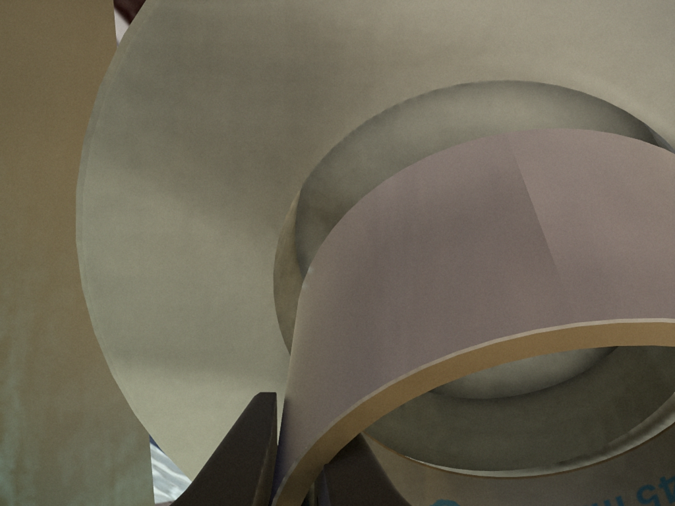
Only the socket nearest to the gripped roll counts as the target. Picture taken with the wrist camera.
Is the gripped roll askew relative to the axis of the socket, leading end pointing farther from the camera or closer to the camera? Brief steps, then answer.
If it were straight, the gripped roll would be seen about 32° from end-on
It's seen about 42° from end-on
Its rear end leans 42 - 32 = 10° farther from the camera, so its leading end points closer to the camera
Answer: Closer
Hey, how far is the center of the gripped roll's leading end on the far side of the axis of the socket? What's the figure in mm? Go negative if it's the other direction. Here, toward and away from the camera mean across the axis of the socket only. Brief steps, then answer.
Leading end at [523, 339], socket at [488, 300]
Gap along the axis ≈ 9.9 mm
Pushed straight in, it lands at [516, 312]
Its miss has a component of 16.8 px farther from the camera
Scale that way ≈ 4.5 px/mm
Offset = 16.8 / 4.5 = 3.7 mm
Answer: +3.7
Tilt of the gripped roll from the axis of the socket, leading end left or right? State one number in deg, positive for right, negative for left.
-2
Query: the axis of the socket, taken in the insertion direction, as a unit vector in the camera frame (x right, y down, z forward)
[0.11, -0.42, 0.90]
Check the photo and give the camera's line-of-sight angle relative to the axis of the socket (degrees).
29
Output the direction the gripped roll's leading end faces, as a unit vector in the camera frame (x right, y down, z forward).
[0.04, -0.56, 0.83]
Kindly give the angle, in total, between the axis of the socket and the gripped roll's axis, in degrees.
10
